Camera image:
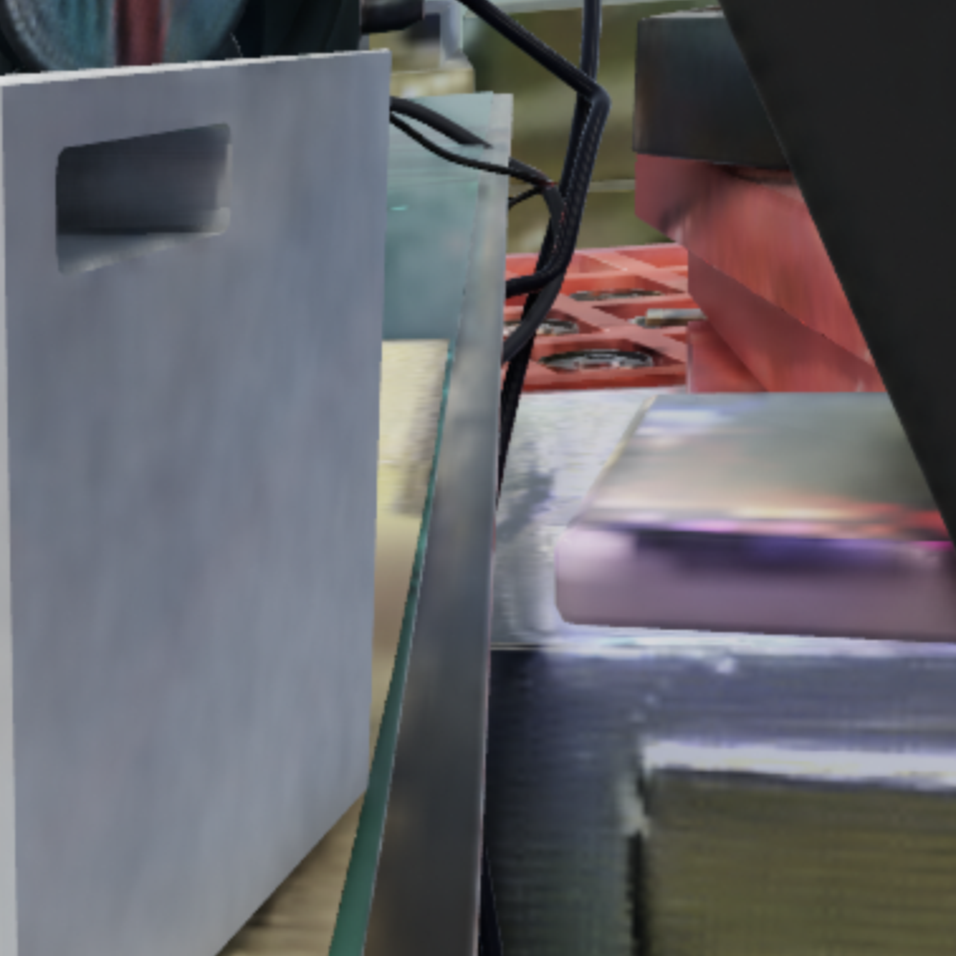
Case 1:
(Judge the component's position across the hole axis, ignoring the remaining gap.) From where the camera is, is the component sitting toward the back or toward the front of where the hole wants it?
back
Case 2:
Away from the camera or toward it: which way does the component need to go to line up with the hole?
toward
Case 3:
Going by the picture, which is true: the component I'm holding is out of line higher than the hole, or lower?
lower
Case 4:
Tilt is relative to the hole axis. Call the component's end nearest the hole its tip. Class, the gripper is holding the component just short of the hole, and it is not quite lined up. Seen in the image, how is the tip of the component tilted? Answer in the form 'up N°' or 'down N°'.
down 2°
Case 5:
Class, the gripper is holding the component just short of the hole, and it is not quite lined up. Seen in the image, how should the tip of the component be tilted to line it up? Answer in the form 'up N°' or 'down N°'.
up 2°
